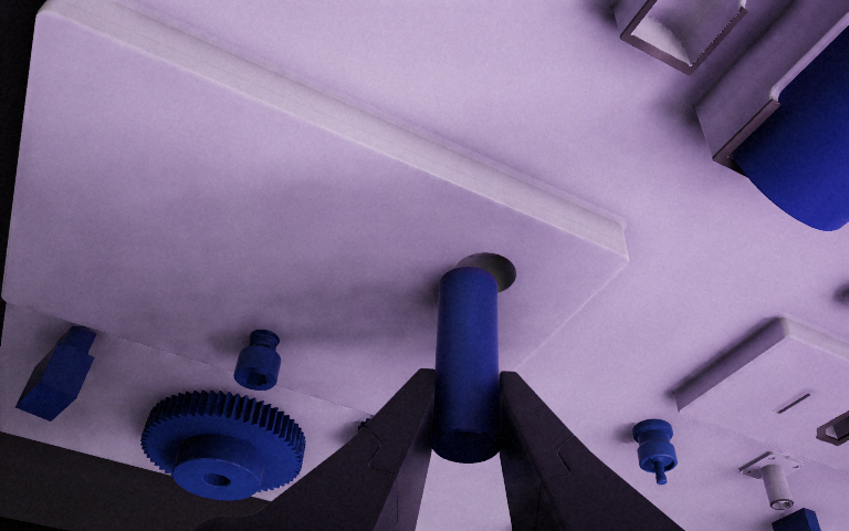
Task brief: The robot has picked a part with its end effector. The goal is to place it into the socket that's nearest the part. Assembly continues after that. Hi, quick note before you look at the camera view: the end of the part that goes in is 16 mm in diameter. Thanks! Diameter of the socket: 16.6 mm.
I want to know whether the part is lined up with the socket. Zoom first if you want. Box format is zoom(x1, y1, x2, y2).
zoom(330, 220, 630, 520)
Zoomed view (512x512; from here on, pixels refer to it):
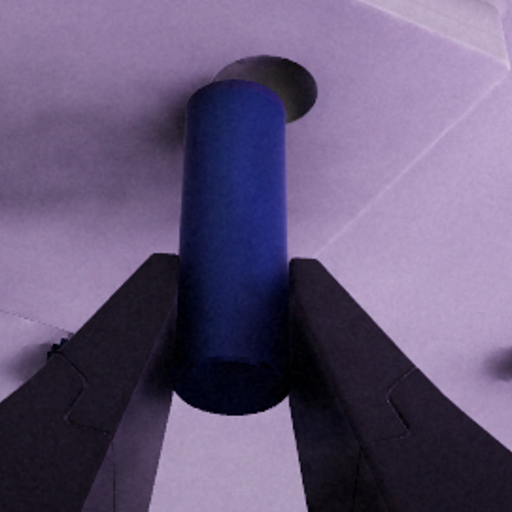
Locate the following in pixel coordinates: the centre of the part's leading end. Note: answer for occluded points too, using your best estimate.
(235, 110)
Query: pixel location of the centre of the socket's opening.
(263, 93)
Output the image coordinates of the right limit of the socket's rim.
(316, 93)
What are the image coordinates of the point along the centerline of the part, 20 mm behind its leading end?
(233, 211)
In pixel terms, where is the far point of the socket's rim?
(263, 128)
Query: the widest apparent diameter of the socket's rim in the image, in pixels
106 px
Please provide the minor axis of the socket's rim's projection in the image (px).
71 px
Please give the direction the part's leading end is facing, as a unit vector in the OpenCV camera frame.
[0.06, -0.74, 0.67]
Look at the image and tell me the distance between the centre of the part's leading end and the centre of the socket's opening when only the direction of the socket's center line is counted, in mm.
1.0 mm
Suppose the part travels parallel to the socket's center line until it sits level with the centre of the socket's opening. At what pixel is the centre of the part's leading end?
(235, 105)
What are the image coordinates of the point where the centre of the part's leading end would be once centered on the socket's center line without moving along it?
(263, 98)
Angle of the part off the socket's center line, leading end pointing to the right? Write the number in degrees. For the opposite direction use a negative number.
0
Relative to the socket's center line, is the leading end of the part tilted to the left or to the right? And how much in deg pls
0 degrees
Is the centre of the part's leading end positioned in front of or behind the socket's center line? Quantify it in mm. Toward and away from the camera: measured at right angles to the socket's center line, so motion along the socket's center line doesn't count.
Behind, 2.9 mm
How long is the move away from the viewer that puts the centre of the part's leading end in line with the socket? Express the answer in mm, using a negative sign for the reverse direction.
-2.9
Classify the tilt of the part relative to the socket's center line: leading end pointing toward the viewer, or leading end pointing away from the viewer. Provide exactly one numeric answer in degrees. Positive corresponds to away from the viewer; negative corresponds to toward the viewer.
-1
